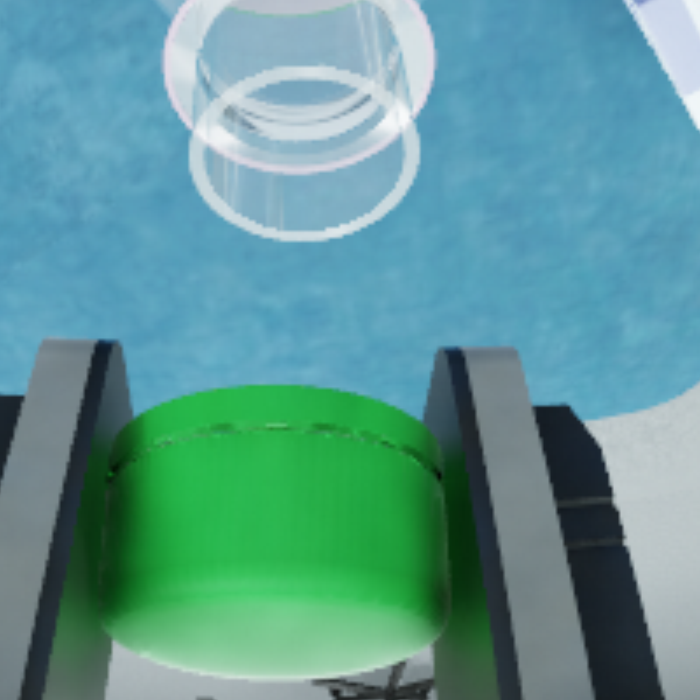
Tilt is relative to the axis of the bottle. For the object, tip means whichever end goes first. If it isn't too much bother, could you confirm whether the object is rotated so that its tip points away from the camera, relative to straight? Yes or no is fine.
No

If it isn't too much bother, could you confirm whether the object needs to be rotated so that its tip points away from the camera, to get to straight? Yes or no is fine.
Yes

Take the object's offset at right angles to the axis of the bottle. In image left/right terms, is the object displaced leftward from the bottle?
Yes

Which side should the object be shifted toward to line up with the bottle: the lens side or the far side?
the lens side

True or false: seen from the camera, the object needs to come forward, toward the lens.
True

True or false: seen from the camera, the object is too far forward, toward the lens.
False
